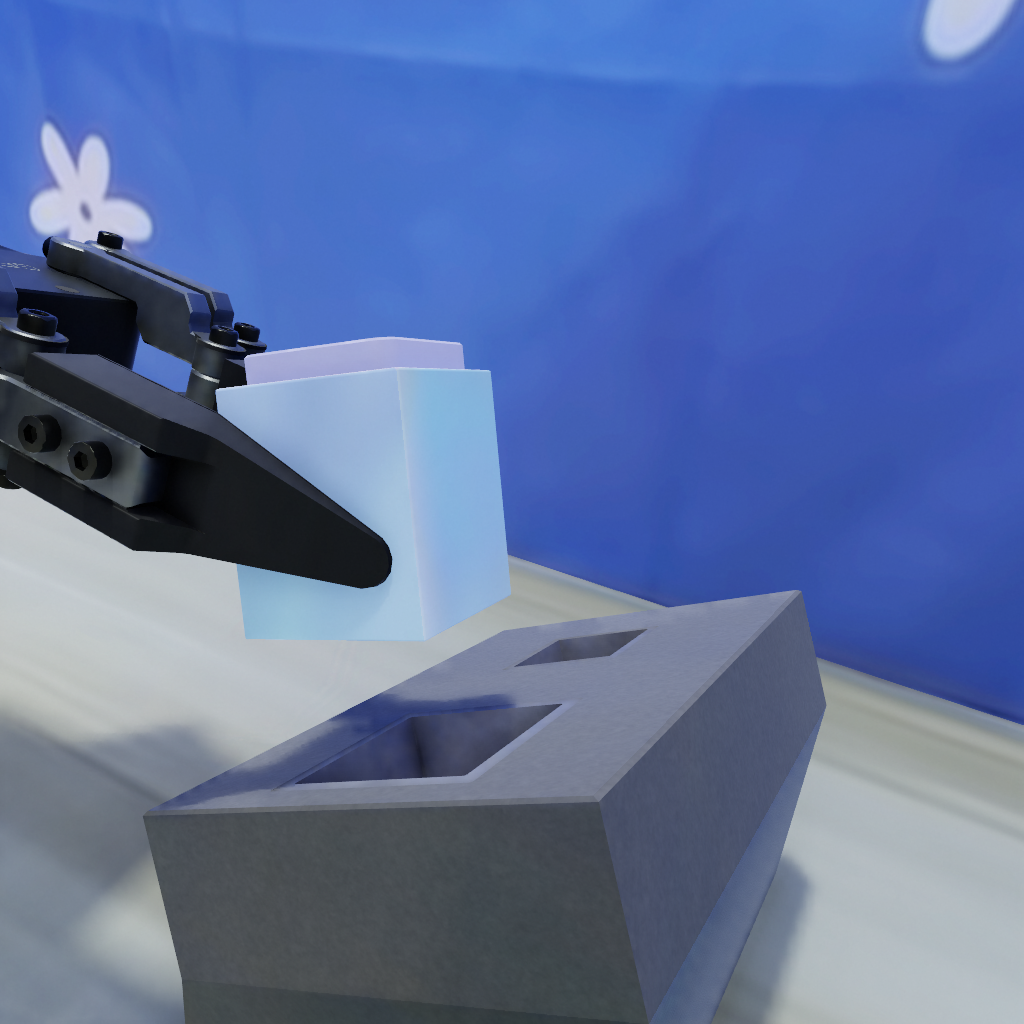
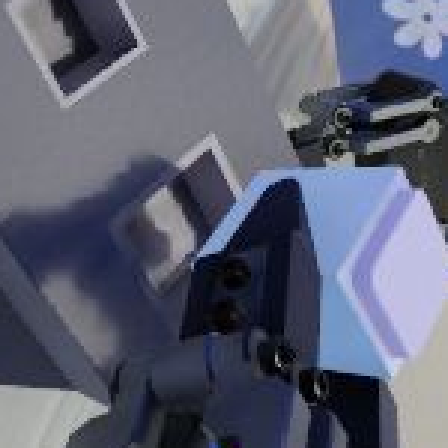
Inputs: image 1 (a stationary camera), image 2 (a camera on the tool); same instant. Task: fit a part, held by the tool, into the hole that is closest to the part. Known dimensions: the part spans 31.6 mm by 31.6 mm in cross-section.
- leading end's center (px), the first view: (385, 616)
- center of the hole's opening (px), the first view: (434, 742)
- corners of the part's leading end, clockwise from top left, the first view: (244, 639), (355, 596), (512, 595), (425, 642)
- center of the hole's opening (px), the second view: (194, 238)
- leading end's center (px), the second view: (257, 264)
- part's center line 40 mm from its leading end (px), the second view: (405, 274)
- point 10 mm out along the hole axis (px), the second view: (219, 243)
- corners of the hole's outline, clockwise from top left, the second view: (118, 226), (210, 147), (260, 248), (179, 328)
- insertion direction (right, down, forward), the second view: [-0.71, -0.17, 0.69]
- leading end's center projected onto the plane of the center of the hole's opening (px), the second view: (198, 252)
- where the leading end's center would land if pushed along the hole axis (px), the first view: (416, 750)
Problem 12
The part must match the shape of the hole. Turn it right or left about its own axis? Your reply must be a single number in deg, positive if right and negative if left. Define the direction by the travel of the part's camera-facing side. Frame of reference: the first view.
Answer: -5
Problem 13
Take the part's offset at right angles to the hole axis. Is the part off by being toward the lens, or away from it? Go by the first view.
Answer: Toward the lens, 2 mm.
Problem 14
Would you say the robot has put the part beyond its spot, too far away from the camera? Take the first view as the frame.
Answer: No
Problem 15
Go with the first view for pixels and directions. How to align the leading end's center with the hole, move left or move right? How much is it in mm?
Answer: right, 3 mm
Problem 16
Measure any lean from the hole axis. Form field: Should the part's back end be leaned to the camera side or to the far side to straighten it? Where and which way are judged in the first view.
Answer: The back end should be leaned 5° to the far side.
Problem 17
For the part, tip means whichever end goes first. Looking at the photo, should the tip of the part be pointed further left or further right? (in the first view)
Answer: It should be pointed further right.
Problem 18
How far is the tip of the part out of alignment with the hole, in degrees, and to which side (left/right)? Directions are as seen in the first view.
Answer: 7 degrees, left
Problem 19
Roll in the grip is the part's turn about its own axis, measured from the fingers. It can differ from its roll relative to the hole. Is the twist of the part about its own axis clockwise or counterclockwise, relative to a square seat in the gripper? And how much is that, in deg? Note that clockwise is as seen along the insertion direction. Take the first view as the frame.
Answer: clockwise, 1 degree
